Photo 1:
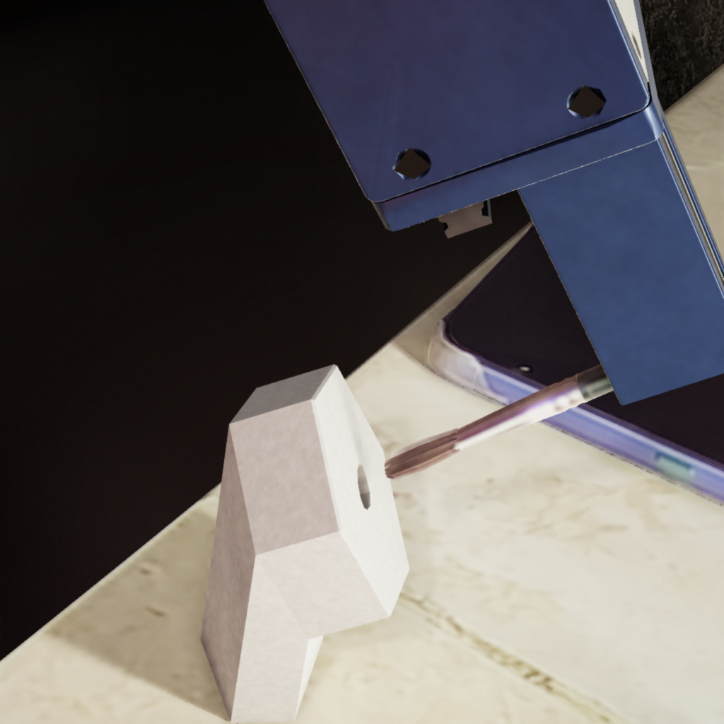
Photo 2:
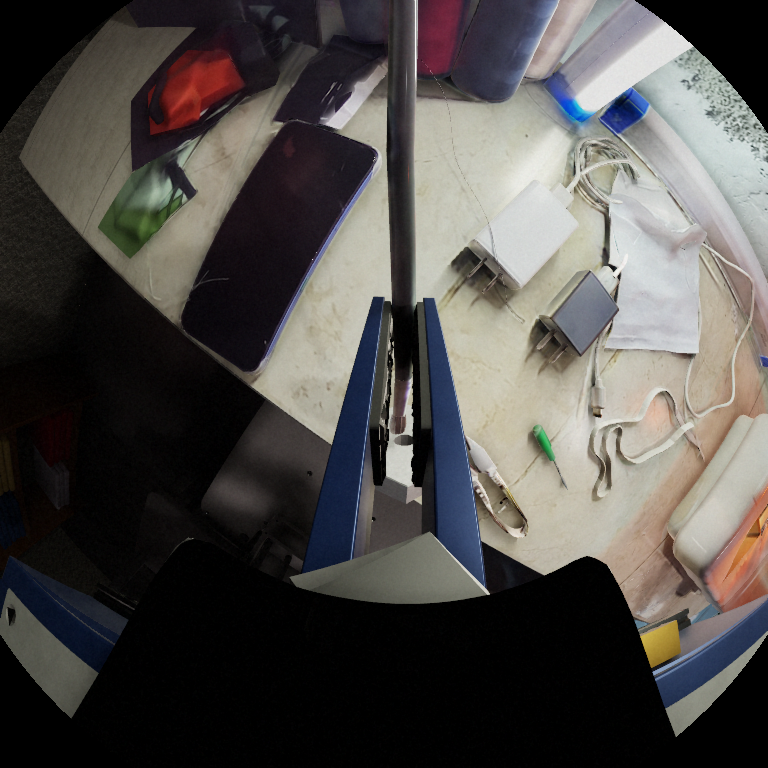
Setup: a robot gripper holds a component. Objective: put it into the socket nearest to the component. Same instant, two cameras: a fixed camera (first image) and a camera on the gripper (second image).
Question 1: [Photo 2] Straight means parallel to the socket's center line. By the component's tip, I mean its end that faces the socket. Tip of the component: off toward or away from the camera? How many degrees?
Away, 9°
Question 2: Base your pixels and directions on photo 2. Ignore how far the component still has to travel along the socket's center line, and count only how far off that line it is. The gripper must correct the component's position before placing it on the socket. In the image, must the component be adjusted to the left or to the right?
To the right
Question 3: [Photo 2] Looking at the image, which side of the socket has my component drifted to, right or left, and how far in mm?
Left, 4.1 mm
